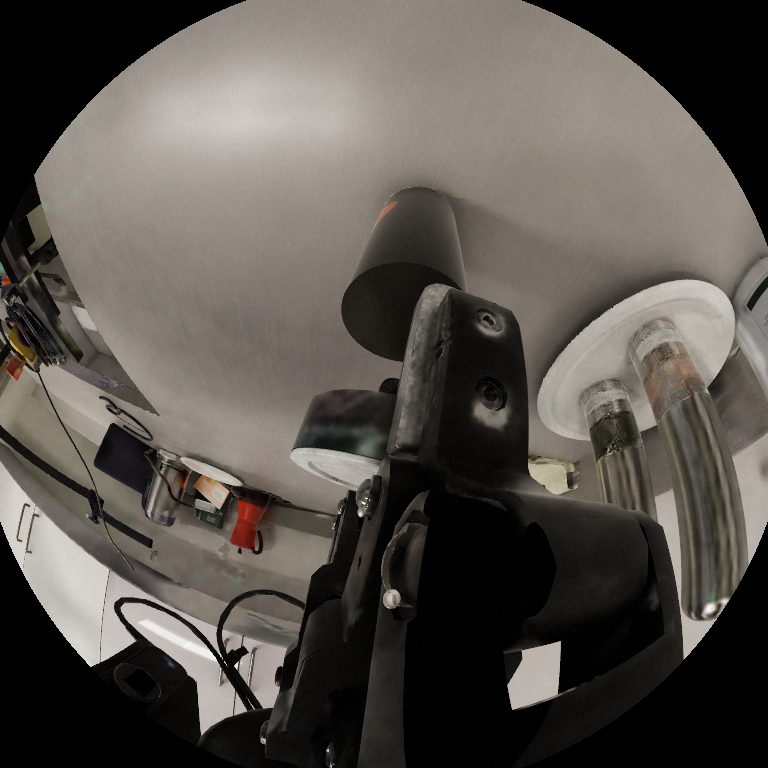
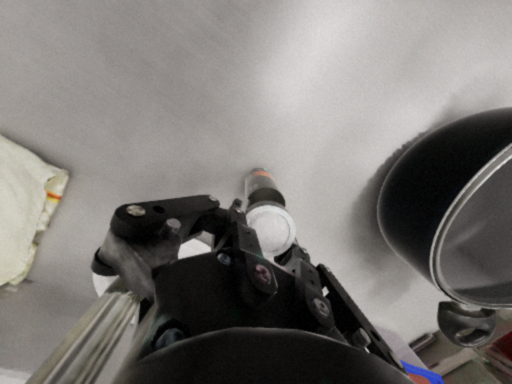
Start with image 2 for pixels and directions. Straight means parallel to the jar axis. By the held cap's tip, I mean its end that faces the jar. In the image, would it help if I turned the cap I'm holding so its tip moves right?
No
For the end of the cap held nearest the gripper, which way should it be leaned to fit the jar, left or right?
right
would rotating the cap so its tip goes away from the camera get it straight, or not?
no
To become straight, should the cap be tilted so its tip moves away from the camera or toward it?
It should be tilted so its tip moves toward the camera.
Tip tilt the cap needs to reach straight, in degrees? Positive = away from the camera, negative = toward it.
-8.0°
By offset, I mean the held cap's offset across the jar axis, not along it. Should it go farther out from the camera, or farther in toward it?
Farther out from the camera, 1.9 mm.
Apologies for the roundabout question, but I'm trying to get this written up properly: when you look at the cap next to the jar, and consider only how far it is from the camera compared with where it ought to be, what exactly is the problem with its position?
It's too close to the camera
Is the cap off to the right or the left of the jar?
It's off to the left.
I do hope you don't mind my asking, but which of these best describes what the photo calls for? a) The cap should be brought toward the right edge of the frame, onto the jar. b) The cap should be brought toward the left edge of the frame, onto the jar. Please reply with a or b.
a
